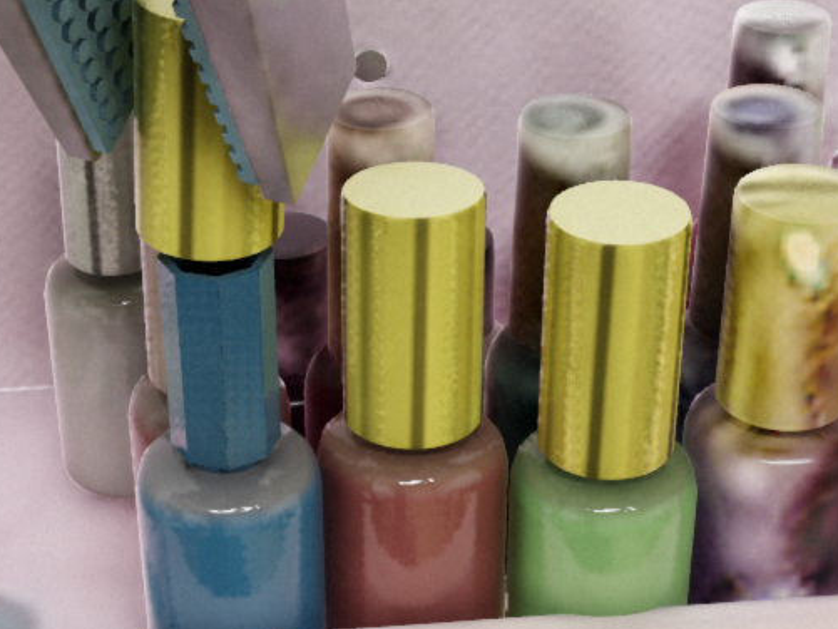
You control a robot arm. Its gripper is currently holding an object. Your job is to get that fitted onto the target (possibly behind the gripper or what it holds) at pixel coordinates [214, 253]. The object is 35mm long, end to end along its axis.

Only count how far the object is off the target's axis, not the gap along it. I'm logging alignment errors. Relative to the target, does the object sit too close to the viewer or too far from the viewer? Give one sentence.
It sits too far from the viewer.

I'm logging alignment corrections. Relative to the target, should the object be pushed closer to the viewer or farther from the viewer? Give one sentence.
It should be pushed closer to the viewer.

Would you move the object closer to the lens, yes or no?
Yes

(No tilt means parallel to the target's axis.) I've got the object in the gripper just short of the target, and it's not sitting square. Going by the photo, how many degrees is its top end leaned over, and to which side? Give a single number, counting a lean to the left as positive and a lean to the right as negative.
-3°
